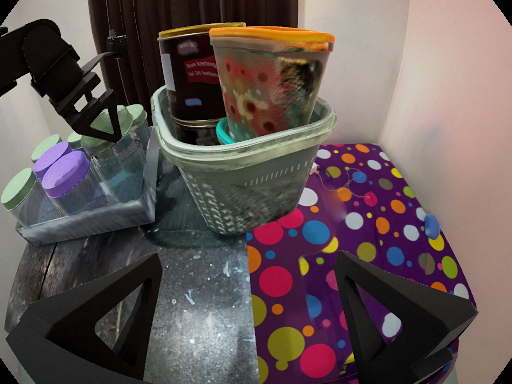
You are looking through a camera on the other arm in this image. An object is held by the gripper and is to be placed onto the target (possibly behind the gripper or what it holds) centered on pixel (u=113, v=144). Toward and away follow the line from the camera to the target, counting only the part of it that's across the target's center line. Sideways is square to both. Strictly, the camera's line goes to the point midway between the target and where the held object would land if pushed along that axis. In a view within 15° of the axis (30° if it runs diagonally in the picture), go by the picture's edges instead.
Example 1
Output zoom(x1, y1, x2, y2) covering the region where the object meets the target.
zoom(70, 90, 170, 190)
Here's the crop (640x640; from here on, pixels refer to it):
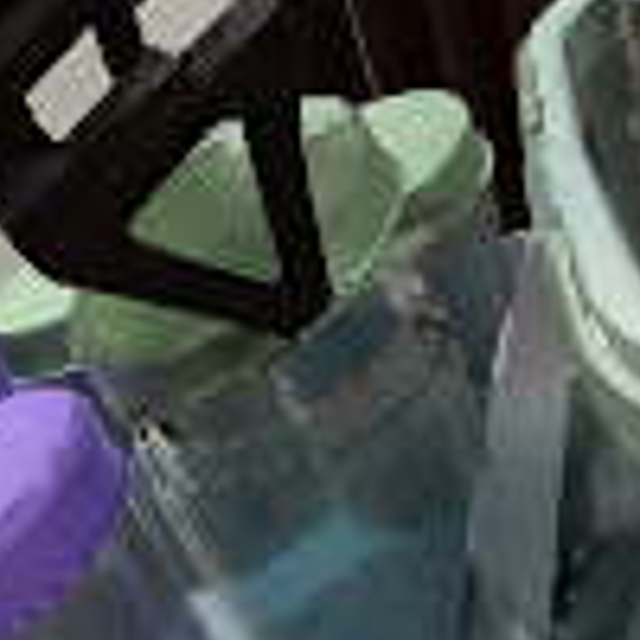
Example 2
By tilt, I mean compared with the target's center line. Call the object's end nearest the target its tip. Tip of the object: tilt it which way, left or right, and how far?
12° to the left
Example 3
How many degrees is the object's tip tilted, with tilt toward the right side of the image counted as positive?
12°
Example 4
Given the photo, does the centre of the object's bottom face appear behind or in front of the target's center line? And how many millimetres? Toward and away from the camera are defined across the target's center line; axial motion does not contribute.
Unclear from this view: somewhere between 6 mm in front and 12 mm behind. A closer look or another angle would help.
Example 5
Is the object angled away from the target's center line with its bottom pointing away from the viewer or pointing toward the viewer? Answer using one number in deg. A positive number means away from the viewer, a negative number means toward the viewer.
+6
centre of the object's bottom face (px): (245, 273)
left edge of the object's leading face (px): (101, 390)
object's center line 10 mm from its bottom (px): (225, 245)
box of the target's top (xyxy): [133, 256, 426, 453]
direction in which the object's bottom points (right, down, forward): [0.07, 0.51, 0.86]
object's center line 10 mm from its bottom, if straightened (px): (232, 239)
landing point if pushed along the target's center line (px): (274, 344)
